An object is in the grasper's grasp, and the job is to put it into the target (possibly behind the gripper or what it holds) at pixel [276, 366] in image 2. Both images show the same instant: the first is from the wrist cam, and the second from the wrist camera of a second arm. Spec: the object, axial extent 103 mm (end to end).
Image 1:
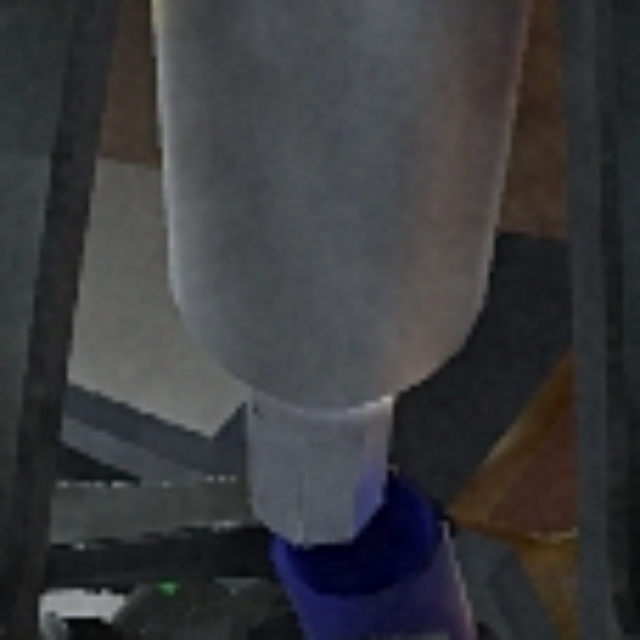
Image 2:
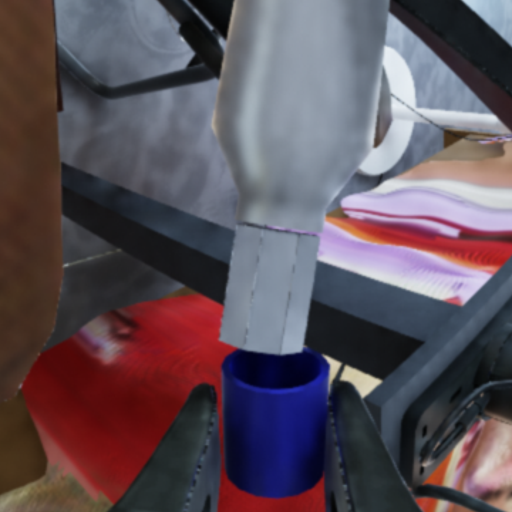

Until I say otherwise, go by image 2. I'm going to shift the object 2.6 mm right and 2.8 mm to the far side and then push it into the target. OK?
No. Tilt the object's rear end 8 degrees left and 13 degrees to the near side, pivoting on its leading end. Then make that move, and push it straight in.
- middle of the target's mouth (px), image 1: (357, 536)
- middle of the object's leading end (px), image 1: (314, 488)
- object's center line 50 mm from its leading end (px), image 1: (330, 120)
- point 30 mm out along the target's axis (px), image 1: (288, 332)
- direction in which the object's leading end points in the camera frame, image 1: [-0.05, 0.76, 0.65]
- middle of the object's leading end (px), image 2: (259, 342)
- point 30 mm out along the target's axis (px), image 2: (278, 189)
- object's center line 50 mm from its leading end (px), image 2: (306, 35)
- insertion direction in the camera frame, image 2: [-0.02, 1.00, 0.06]
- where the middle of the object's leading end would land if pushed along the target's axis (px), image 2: (259, 374)
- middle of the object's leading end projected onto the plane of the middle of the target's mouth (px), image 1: (326, 522)
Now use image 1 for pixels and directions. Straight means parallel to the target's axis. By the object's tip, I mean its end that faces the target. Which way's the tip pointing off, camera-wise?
Away from the camera.
